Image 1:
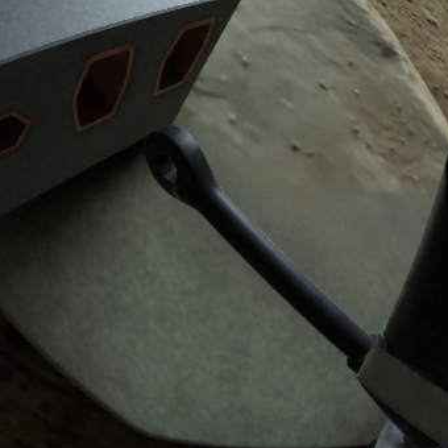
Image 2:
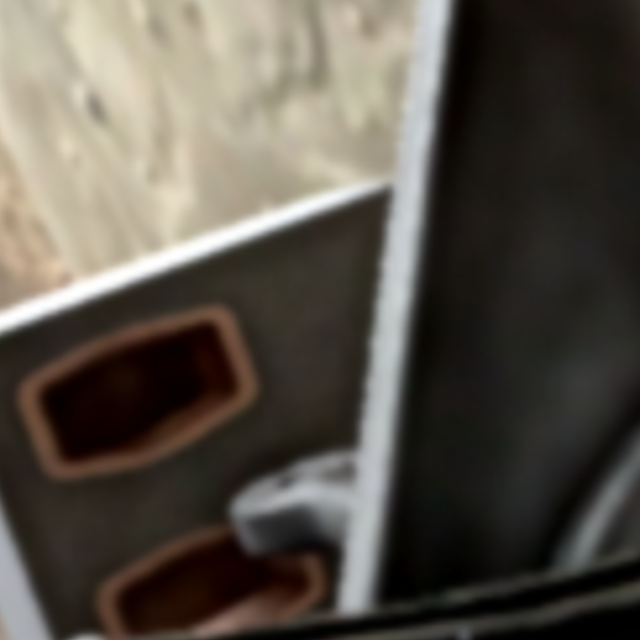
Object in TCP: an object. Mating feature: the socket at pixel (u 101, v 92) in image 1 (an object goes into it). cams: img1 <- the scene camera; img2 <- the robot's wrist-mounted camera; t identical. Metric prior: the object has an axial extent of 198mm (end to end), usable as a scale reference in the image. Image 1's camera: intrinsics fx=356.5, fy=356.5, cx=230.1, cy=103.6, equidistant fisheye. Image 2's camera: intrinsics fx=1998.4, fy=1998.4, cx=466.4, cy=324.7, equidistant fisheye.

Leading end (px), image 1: (152, 135)
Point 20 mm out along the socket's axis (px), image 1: (152, 161)
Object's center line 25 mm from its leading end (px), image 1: (219, 210)
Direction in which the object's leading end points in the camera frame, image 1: [-0.68, -0.69, 0.25]
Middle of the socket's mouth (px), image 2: (214, 594)
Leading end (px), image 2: (292, 495)
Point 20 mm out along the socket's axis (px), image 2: (273, 611)
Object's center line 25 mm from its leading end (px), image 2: (366, 507)
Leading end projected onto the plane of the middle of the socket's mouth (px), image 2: (258, 491)
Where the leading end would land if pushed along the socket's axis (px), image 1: (126, 101)
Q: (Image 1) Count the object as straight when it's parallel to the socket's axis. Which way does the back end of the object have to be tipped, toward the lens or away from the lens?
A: Away from the lens
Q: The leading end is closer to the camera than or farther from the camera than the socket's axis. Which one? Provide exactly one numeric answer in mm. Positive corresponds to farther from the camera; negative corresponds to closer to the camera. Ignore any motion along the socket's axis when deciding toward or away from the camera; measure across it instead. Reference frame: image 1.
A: 12.9
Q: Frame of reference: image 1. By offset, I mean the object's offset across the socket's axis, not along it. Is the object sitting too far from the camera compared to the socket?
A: Yes
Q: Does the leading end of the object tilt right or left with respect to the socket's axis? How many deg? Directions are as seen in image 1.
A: 2.4° left
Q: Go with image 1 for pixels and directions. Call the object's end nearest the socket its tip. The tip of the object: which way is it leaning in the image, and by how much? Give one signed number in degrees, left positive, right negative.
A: 2.4°
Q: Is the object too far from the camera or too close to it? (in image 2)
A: Too far from the camera, by 2.8 mm.
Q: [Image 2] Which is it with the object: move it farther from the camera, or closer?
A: Move it closer to the camera, 2.8 mm.
